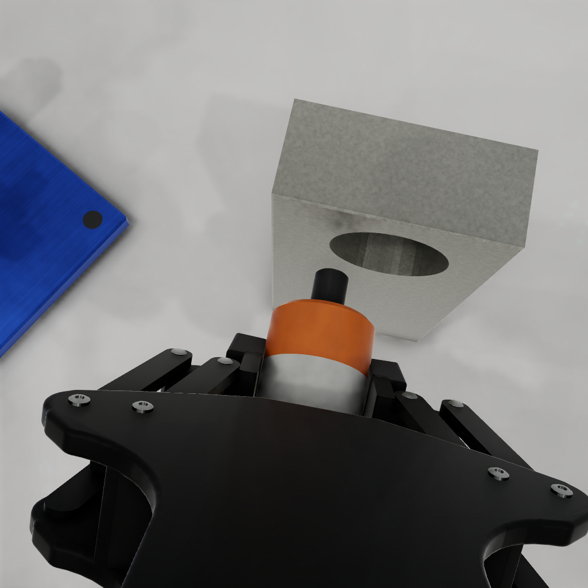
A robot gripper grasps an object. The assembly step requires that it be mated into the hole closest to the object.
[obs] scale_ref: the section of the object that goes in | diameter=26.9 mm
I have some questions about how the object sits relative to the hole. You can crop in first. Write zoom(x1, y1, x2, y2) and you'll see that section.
zoom(160, 180, 510, 530)
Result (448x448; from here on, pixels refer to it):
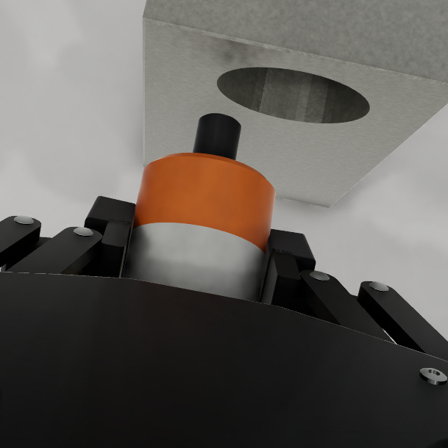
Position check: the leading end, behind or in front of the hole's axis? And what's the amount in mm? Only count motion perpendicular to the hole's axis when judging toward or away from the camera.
in front, 2.4 mm
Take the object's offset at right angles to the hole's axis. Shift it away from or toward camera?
Away
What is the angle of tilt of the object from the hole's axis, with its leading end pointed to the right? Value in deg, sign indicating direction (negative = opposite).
-2
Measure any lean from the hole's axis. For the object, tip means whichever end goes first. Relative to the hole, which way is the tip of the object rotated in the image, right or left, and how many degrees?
Left, 2 degrees
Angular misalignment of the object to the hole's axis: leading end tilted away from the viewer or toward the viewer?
away
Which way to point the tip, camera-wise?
Toward the camera.
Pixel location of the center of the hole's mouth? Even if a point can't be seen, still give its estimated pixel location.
[292, 97]
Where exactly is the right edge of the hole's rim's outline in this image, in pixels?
[368, 112]
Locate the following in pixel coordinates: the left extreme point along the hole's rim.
[216, 82]
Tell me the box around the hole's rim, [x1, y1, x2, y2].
[216, 67, 369, 123]
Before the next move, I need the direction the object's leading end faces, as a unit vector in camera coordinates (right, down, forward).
[0.18, -0.89, 0.41]
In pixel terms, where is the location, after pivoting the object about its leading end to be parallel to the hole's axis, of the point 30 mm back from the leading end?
[190, 262]
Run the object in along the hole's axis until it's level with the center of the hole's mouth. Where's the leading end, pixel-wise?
[229, 81]
